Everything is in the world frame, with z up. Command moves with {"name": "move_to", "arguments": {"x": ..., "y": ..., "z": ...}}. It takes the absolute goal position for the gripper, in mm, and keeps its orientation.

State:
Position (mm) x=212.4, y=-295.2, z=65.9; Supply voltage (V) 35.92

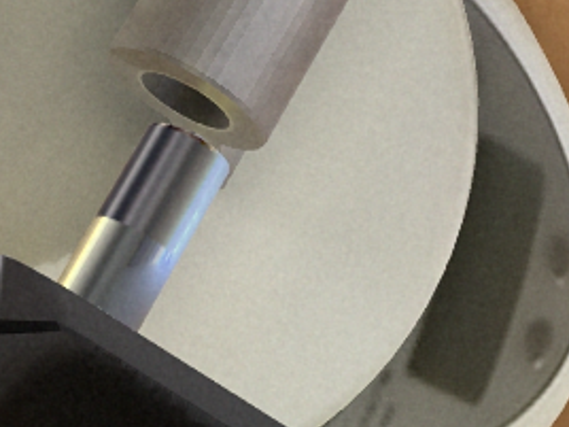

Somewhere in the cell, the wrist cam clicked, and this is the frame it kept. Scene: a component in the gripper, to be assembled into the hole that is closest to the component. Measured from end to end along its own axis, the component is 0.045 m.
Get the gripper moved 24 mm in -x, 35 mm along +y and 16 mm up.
{"name": "move_to", "arguments": {"x": 188.4, "y": -260.2, "z": 81.9}}

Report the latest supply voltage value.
35.92 V
